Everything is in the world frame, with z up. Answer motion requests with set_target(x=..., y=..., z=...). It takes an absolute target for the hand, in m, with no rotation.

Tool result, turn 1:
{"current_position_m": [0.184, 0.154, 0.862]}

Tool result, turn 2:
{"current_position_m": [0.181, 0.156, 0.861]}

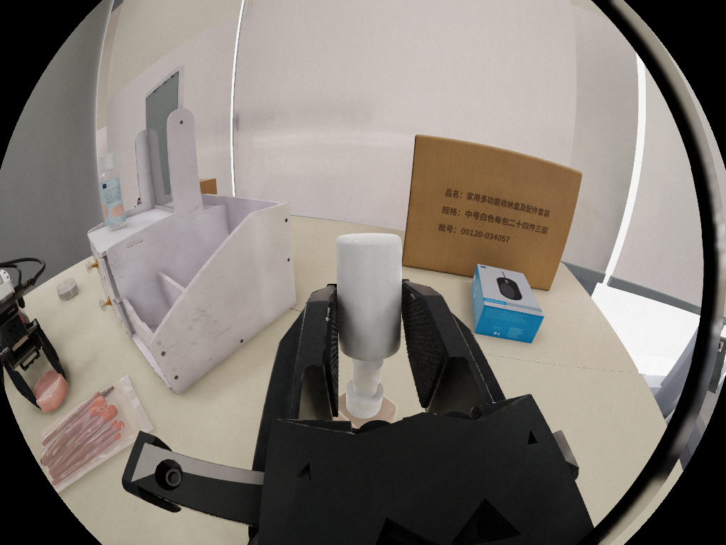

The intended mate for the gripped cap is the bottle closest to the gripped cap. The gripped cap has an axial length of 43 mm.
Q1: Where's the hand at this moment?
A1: [0.181, 0.156, 0.861]
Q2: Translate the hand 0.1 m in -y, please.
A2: set_target(x=0.181, y=0.056, z=0.861)
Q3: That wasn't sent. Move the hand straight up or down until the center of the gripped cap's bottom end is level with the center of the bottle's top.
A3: set_target(x=0.181, y=0.156, z=0.843)
